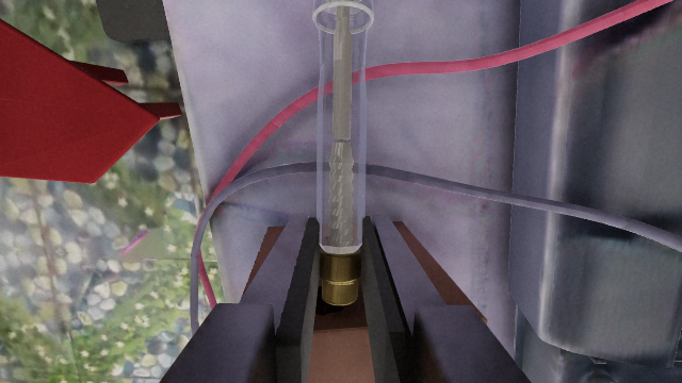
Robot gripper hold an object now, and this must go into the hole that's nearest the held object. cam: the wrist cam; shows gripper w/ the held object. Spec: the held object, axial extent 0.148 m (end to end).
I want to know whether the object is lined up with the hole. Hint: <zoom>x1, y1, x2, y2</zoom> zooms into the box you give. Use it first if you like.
<zoom>200, 143, 440, 383</zoom>
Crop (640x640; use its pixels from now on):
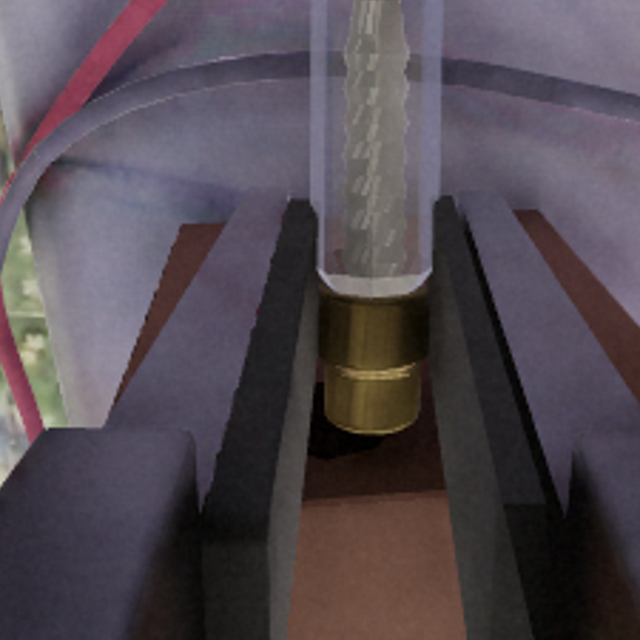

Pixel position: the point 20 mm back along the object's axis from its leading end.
[374, 215]

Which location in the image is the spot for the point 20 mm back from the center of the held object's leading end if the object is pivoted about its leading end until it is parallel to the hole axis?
[370, 226]

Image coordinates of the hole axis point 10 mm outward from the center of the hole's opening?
[330, 329]

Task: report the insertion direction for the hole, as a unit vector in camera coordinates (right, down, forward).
[0.00, 0.97, 0.25]

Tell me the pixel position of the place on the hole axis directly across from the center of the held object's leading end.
[331, 392]

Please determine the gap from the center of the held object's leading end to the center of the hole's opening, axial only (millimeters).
2.8

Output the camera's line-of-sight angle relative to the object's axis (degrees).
65.2

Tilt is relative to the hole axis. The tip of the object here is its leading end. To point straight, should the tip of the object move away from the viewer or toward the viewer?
away

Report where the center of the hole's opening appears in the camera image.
[332, 416]

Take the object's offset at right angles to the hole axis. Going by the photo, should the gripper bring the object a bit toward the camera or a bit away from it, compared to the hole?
A bit away from the camera, 4.8 mm.

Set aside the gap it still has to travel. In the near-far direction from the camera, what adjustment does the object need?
Move it farther from the camera.

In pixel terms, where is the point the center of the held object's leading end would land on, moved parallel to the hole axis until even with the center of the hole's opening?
[371, 445]
